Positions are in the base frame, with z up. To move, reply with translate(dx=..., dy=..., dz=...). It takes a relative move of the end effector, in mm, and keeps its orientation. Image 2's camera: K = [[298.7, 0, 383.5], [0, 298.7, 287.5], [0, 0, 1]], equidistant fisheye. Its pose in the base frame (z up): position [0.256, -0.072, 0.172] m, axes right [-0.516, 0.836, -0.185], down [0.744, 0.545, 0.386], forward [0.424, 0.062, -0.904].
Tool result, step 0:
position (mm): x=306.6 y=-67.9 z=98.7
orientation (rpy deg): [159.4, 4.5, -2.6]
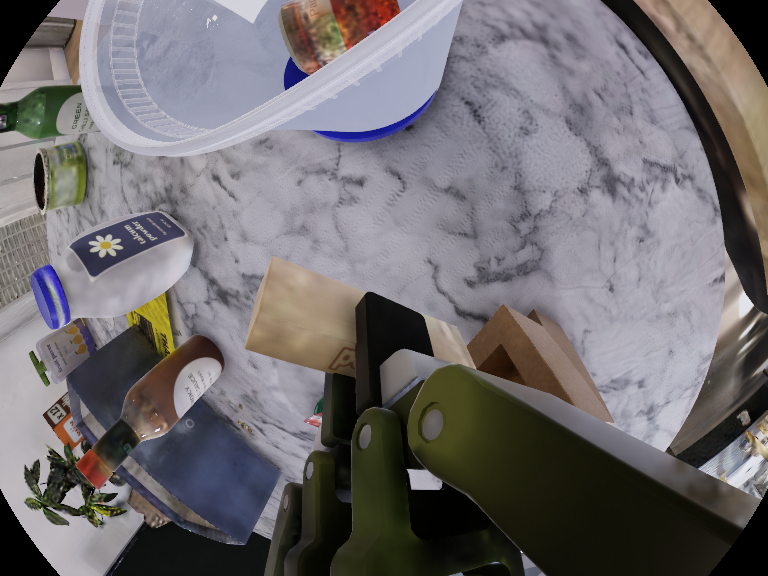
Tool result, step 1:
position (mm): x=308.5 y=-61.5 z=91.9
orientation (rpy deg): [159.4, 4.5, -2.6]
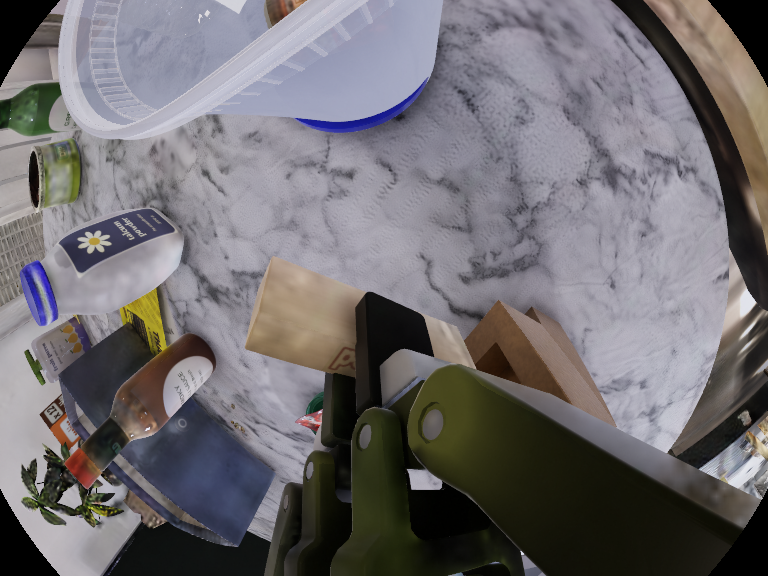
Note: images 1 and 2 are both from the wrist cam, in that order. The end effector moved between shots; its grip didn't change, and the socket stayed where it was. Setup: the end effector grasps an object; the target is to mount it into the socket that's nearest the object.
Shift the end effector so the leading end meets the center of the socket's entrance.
translate(dx=2.2, dy=24.7, dz=-9.3)
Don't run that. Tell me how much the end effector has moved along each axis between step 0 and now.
x=1.9 y=6.4 z=-6.8
